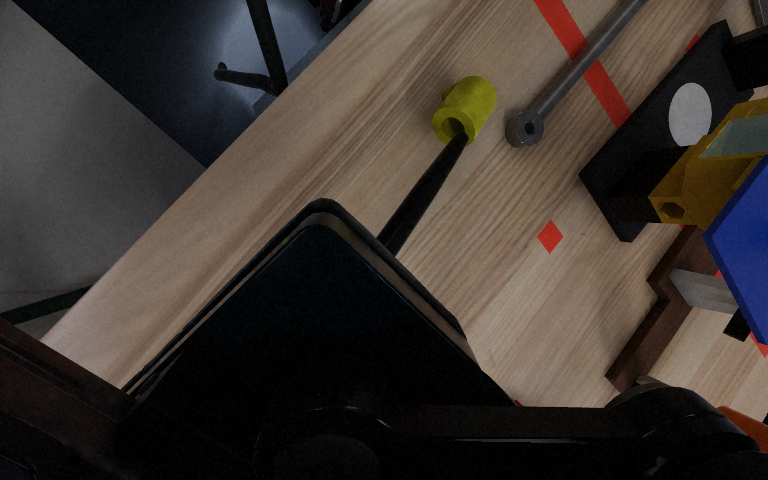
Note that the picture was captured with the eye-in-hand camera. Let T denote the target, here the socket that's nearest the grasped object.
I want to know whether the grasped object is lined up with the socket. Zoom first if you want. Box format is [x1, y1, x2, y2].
[410, 90, 510, 190]
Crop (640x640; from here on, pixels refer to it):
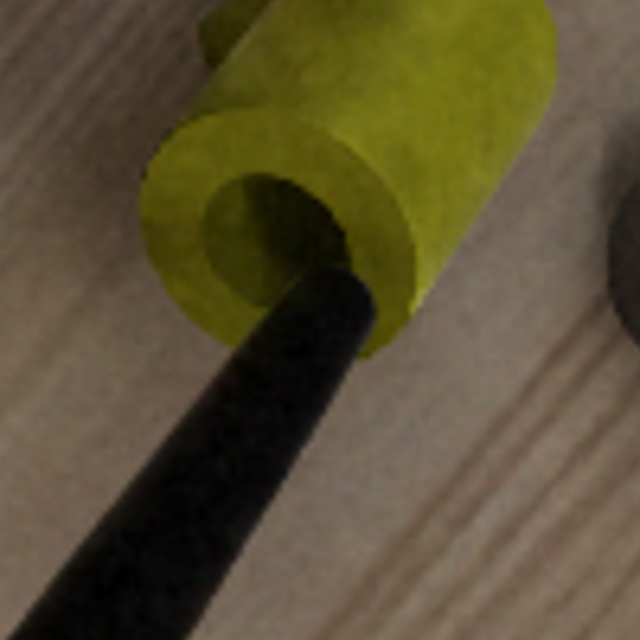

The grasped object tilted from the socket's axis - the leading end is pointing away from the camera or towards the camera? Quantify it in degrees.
Away, 5°

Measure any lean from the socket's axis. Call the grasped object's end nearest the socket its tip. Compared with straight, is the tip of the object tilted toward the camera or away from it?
The tip is tilted 5° away from the camera.

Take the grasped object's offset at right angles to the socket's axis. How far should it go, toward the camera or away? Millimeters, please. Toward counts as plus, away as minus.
-4 mm

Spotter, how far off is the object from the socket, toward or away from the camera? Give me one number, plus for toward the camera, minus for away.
+4 mm
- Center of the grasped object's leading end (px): (339, 296)
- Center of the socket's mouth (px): (274, 246)
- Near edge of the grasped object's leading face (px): (362, 265)
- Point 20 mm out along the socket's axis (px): (171, 389)
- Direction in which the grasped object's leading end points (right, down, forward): [0.50, -0.71, 0.50]

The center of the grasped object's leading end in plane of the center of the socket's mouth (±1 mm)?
No
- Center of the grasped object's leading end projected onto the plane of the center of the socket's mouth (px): (363, 260)
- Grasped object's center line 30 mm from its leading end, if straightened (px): (179, 528)
